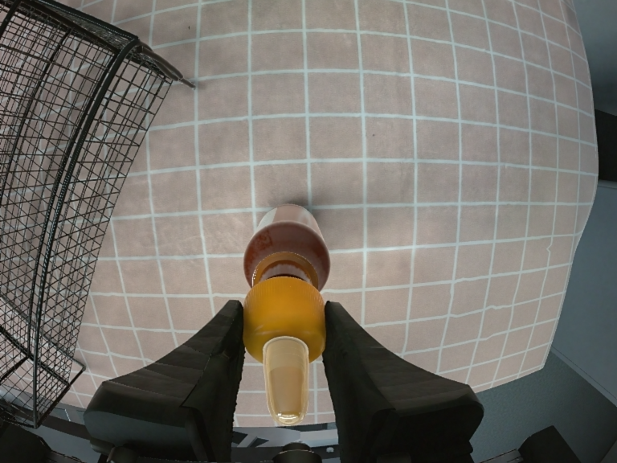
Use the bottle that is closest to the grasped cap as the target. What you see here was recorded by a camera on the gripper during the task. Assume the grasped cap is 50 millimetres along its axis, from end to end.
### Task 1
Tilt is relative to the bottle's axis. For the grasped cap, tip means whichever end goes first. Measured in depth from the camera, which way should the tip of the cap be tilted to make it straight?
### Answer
Away from the camera
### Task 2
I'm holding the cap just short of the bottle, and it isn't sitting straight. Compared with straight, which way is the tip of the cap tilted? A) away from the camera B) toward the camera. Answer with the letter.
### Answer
B
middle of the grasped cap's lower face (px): (284, 308)
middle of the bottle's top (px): (285, 301)
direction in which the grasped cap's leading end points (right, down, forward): [-0.06, -0.47, 0.88]
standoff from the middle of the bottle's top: 6.3 mm
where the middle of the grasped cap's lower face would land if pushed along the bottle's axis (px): (284, 301)
